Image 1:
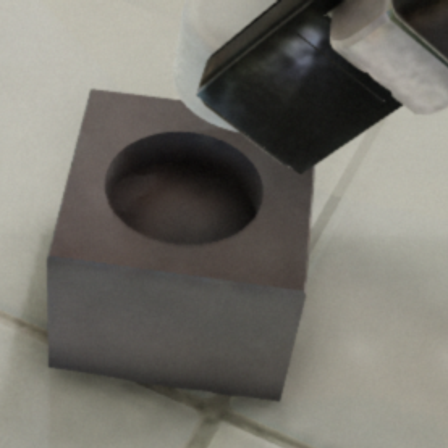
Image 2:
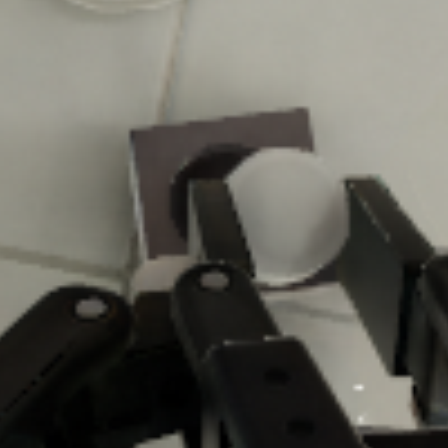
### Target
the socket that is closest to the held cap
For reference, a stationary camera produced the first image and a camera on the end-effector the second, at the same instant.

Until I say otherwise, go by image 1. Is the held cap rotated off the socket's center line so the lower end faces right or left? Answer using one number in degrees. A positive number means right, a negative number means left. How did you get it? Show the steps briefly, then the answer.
Lower end at (252, 81)
10 mm back along its center line: (261, 30)
If it were straight, that would be at (260, 31)
The difference has a component of 1.1 px right
At about 6.56 px/mm, that's 1.1 / 6.56 = 0.2 mm
Its upper end leans asin(0.2 / 10) = 1° that way, so its lower end points left
Answer: -1
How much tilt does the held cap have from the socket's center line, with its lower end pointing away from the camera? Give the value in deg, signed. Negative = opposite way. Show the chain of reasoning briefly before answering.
If it were straight, the held cap would be seen about 50° from end-on
It's seen about 51° from end-on
Its upper end leans 51 - 50 = 1° away from the camera, so its lower end points toward the camera
Answer: -1
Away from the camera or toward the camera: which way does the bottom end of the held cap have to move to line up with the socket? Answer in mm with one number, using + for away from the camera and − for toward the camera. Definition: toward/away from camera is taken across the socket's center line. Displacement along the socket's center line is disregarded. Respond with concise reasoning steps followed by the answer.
Image 1: lower end at (252, 81), socket at (183, 186)
Image 2: lower end at (274, 221), socket at (228, 200)
Let g be the gap along the axis, d the offset away from image 1's camera, and s the offset to the right in image 1
s ≈ 9.0 mm
In image 1 it looks 17.8 mm out along the axis: 0.7 g + 0.71 d - 0.02 s = 17.8
In image 2 it looks 10.1 mm across the axis (right is positive): 0.76 d + 0.65 s = 10.1
Solving: g = 20.0 mm, d = 5.6 mm
Answer: -5.6
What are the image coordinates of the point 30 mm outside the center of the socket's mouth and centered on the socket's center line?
(199, 47)
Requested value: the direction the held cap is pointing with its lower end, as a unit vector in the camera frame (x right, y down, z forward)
[-0.03, 0.65, 0.76]
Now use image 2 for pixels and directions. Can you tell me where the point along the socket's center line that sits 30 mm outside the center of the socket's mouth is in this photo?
(246, 171)
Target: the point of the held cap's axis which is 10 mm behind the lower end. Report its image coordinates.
(284, 212)
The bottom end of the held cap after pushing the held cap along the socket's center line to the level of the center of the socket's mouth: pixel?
(258, 236)
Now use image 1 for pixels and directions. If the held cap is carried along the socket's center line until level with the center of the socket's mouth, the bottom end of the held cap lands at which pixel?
(238, 169)
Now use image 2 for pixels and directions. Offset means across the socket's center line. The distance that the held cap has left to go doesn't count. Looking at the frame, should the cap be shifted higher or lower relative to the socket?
Higher
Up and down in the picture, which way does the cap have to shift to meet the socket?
Up
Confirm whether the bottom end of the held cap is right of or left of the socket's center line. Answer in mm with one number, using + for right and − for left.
6.8
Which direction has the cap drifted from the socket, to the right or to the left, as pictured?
It has drifted to the right.
